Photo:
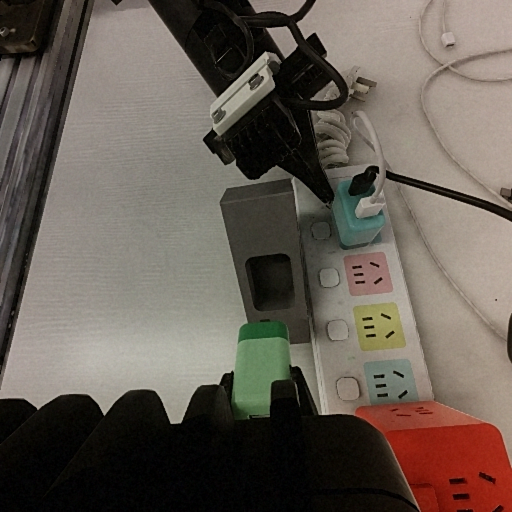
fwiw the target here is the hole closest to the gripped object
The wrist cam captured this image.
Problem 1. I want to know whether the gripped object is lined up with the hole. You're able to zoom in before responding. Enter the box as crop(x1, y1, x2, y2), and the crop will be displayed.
crop(140, 210, 420, 490)
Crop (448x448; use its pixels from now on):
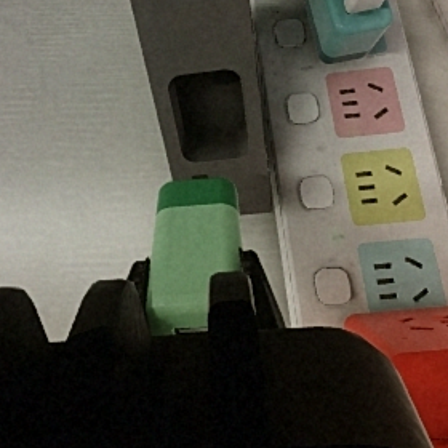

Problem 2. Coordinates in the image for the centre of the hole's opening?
(210, 118)

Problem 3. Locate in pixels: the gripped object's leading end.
(201, 189)

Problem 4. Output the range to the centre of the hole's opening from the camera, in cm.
19.3 cm

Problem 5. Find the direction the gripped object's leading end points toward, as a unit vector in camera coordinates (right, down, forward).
[0.03, -0.48, 0.88]

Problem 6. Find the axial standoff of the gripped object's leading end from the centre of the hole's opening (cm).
2.9 cm

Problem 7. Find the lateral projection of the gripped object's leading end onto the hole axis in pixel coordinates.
(210, 162)

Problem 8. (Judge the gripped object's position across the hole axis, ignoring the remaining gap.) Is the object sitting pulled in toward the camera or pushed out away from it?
Pushed out away from the camera, 13 mm.

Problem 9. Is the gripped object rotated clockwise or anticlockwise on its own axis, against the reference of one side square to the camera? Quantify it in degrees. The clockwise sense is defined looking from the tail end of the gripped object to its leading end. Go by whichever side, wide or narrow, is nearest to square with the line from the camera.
Anticlockwise, 5.8 degrees

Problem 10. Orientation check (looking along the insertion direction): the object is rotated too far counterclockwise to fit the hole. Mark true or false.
False

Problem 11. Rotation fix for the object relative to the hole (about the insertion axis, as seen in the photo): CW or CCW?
CCW

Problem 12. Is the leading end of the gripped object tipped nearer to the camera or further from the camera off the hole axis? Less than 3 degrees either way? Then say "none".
none

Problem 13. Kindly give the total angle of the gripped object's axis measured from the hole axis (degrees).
0.9 degrees
